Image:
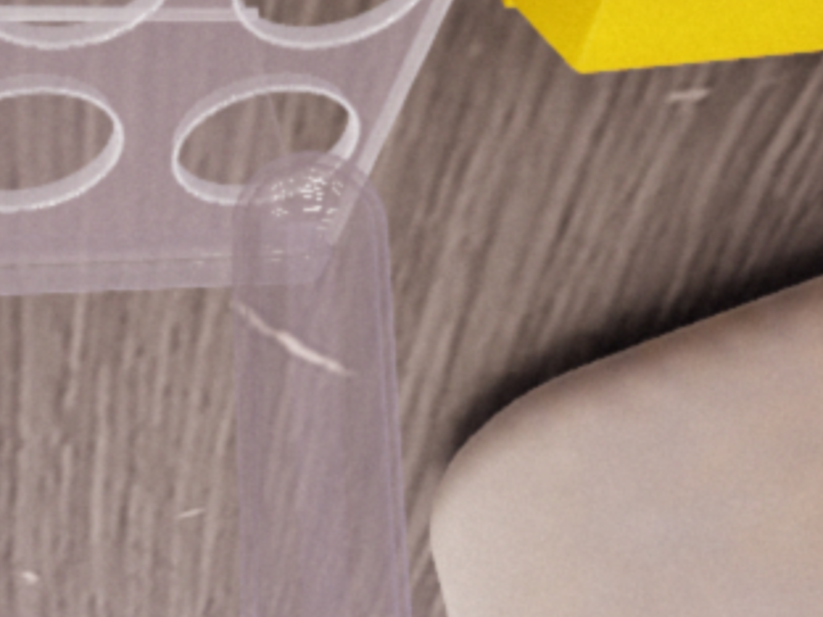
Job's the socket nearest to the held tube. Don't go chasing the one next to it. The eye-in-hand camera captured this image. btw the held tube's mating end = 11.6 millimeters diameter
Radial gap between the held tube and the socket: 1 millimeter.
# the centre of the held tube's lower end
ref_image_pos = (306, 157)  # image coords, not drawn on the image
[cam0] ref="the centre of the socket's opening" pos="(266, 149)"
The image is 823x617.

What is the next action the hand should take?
Tilt the held tube's rear end 12° to the right and 10° toward the viewer, pivoting on its leading end. Move the held tube 2.7 mm to the left and 1.6 mm away from the viewer. Then push it straight in.
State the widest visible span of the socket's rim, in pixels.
180
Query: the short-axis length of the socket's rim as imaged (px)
104
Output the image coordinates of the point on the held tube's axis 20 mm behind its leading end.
(317, 413)
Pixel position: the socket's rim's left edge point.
(179, 173)
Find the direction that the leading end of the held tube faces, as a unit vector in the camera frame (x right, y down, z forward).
[-0.04, -0.95, 0.31]
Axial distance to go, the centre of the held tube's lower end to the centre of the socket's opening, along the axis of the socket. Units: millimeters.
2.8 mm
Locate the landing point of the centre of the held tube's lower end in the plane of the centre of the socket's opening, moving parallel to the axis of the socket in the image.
(298, 127)
